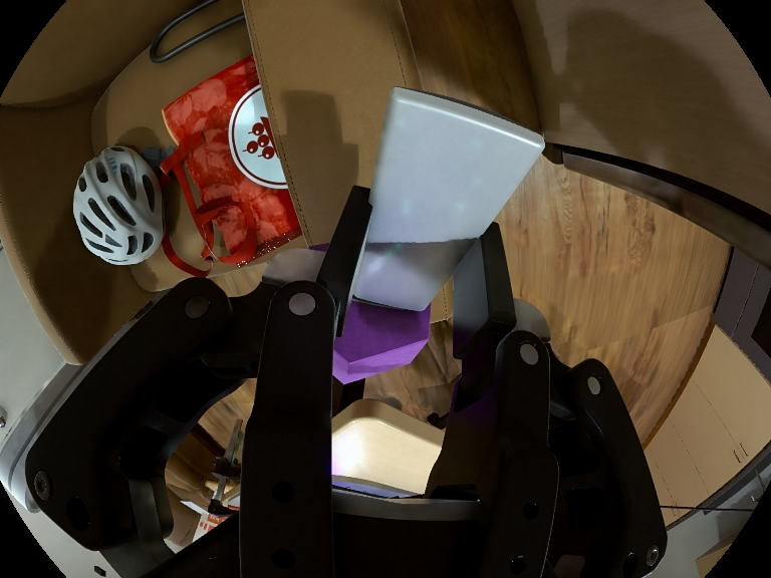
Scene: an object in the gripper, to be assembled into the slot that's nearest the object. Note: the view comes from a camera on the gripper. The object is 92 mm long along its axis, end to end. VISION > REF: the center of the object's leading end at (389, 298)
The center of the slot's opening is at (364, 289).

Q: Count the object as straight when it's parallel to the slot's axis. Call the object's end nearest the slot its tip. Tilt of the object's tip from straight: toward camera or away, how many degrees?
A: Away, 9°

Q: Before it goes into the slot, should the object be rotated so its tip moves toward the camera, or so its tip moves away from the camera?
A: It should be rotated so its tip moves toward the camera.

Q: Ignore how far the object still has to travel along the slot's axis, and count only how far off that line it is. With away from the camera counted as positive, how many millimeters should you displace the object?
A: 1.4 mm

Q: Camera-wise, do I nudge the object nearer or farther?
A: farther
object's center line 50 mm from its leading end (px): (419, 232)
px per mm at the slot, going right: 2.3
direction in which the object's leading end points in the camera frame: [-0.16, 0.41, 0.90]
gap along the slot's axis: 1.1 mm
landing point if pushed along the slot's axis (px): (389, 299)
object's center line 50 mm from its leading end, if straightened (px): (422, 214)
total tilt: 9°
